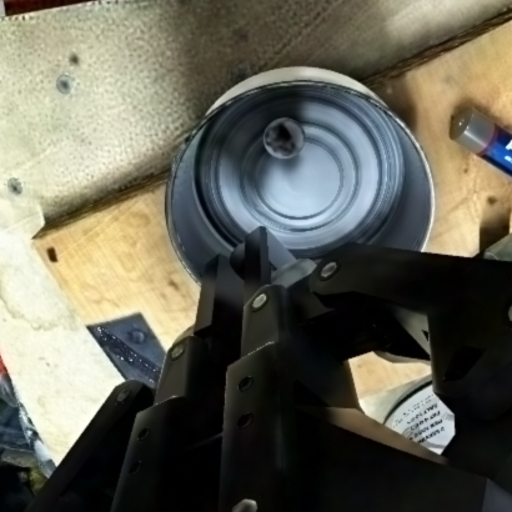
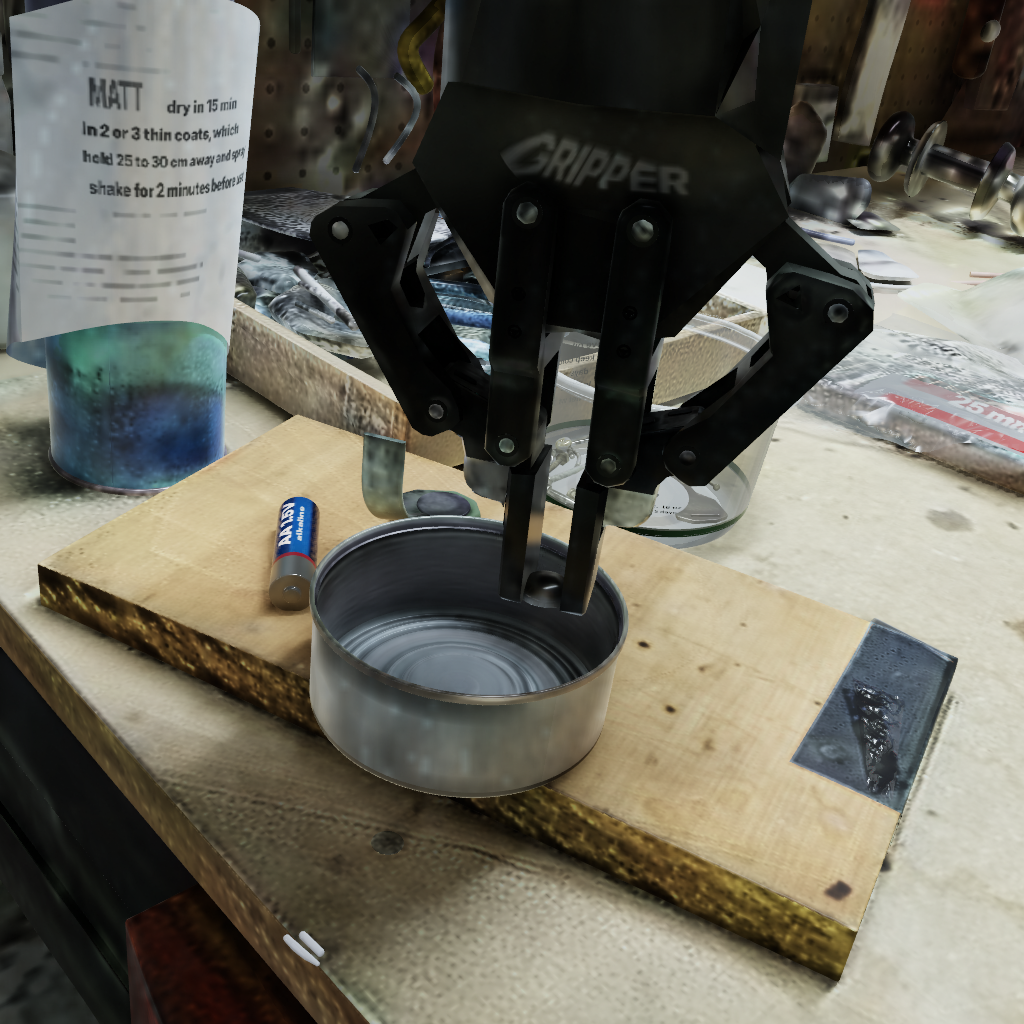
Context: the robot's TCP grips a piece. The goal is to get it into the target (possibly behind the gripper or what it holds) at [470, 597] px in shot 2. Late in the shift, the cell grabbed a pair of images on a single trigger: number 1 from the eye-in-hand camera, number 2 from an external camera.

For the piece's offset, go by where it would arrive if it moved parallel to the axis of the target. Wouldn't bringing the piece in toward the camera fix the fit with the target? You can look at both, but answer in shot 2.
No
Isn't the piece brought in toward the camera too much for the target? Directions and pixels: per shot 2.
Yes
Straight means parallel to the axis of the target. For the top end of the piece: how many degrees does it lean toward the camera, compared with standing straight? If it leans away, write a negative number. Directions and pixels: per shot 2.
-3°
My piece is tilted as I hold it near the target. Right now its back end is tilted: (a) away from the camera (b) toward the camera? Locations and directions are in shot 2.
a
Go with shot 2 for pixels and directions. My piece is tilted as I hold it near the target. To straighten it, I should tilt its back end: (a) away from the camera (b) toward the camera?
b
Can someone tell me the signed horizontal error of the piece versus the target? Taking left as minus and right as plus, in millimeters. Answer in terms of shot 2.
+19.5 mm
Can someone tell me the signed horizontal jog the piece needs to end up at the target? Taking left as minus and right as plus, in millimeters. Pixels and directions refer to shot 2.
-19.5 mm
